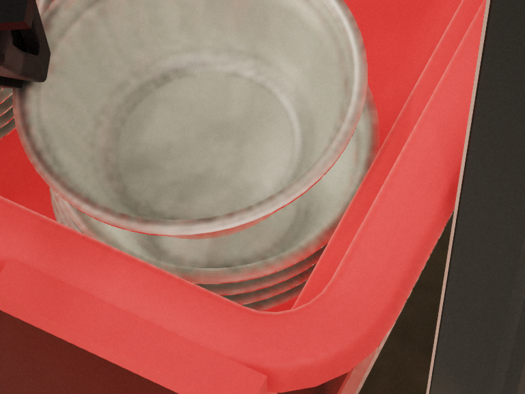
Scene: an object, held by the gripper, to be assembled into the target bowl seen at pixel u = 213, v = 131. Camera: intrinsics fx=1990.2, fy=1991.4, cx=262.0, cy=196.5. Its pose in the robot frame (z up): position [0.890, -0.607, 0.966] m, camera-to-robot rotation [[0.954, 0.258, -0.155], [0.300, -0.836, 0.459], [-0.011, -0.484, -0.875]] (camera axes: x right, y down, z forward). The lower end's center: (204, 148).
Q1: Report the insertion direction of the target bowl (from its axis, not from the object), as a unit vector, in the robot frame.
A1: [0.00, 0.00, -1.00]
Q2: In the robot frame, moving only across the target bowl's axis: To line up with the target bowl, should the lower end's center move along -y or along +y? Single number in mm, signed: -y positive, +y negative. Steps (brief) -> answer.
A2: Move right ≈ 4.2 mm, along [0.93, 0.37, 0.00]
Move to the far side ≈ 11.5 mm, along [-0.37, 0.93, 0.00]
y: 4.2 × 0.37 + 11.5 × 0.93 = 12.2 mm
Answer: -12.2
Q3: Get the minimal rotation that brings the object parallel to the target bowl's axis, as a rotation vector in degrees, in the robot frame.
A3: [0, 5, 0]
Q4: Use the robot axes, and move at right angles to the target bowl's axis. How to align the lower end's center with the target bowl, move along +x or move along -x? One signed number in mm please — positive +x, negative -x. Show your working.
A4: Move right ≈ 4.2 mm, along [0.93, 0.37, 0.00]
Move to the far side ≈ 11.5 mm, along [-0.37, 0.93, 0.00]
x: 4.2 × 0.93 + 11.5 × -0.37 = -0.3 mm
Answer: -0.3
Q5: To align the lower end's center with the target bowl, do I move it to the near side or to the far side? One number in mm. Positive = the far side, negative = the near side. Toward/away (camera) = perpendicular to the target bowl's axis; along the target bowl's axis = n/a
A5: +11.5
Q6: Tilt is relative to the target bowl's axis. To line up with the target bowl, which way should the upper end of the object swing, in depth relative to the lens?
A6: Toward the lens
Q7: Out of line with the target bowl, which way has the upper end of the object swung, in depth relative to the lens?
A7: Away from the lens
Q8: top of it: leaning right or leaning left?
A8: left
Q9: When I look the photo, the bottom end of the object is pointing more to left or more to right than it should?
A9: right
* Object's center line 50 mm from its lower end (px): (190, 84)
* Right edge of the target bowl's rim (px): (366, 121)
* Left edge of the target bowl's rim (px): (59, 142)
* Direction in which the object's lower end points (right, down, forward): [0.09, 0.51, 0.86]
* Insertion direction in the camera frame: [0.01, 0.48, 0.87]
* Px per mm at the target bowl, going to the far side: 1.9
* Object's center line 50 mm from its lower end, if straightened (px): (200, 87)
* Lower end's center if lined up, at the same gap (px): (212, 124)
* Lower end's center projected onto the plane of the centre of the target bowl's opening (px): (205, 155)
